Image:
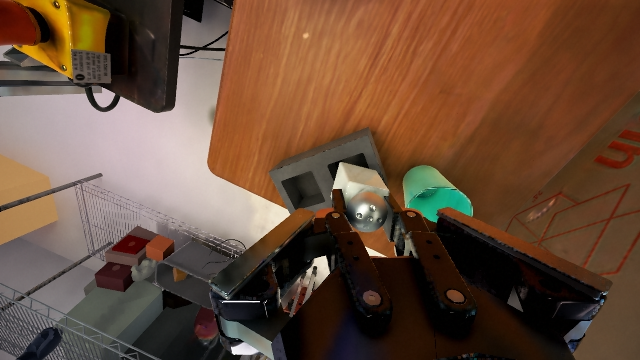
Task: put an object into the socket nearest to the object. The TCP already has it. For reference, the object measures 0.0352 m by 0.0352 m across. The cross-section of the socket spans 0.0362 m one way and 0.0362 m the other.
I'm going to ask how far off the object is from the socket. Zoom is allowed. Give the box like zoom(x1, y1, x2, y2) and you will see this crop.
zoom(250, 130, 430, 310)
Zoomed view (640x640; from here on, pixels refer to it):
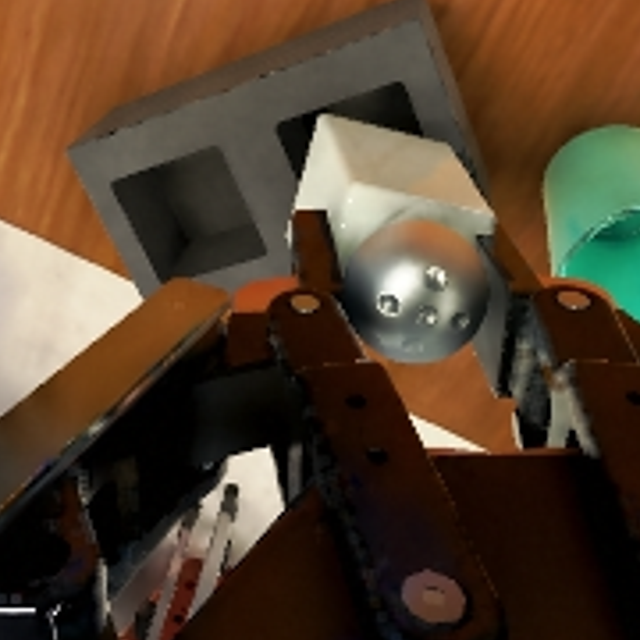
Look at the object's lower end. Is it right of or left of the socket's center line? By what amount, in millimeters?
right, 3.2 mm
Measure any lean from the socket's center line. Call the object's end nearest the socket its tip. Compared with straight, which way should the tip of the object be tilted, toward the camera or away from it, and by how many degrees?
Toward the camera, 11.0°
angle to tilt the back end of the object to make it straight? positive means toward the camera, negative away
-11.0°
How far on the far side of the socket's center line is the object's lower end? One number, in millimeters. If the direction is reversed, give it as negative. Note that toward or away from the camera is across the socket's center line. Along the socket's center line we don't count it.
4.9
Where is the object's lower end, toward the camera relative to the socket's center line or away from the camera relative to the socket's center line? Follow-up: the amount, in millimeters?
away, 4.9 mm
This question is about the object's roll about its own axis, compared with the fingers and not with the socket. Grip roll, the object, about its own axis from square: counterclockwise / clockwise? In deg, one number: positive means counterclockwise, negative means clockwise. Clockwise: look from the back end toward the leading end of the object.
-14.7
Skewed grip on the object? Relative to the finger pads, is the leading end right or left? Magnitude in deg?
right, 0.6 degrees
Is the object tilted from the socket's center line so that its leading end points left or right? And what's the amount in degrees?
left, 9.5 degrees
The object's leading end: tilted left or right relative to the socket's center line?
left
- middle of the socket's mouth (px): (360, 163)
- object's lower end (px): (367, 192)
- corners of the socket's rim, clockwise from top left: (272, 124), (402, 78), (449, 203), (322, 239)
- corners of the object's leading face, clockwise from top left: (319, 111), (452, 144), (412, 269), (284, 238)
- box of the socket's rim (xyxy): [272, 78, 449, 239]
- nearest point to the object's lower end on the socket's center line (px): (358, 172)
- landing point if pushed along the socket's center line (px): (368, 182)
